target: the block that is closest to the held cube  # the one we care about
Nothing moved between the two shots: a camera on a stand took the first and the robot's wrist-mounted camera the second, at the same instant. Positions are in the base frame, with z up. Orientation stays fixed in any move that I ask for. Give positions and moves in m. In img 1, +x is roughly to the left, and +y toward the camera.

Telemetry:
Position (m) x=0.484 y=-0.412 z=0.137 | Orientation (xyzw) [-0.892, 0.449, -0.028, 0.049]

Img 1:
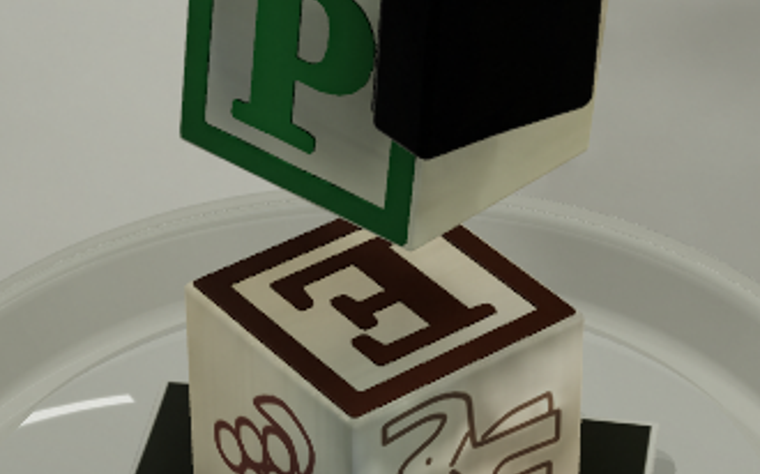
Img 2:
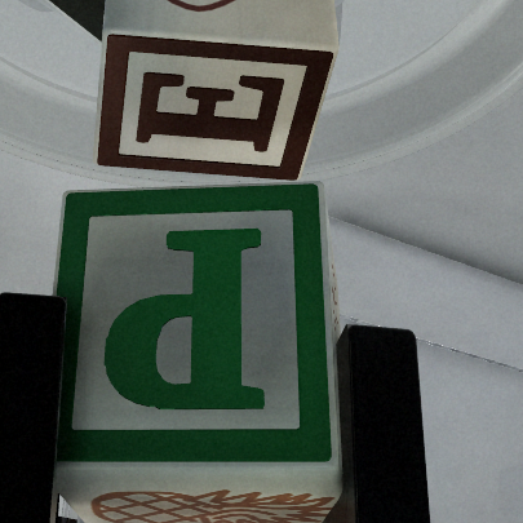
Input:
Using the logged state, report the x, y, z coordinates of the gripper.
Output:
x=0.484 y=-0.412 z=0.137
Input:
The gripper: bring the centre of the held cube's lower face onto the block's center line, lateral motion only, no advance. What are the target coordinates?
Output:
x=0.484 y=-0.412 z=0.137
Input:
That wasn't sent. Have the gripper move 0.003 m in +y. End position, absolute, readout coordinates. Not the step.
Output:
x=0.484 y=-0.409 z=0.137
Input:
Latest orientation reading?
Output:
[-0.892, 0.449, -0.028, 0.049]
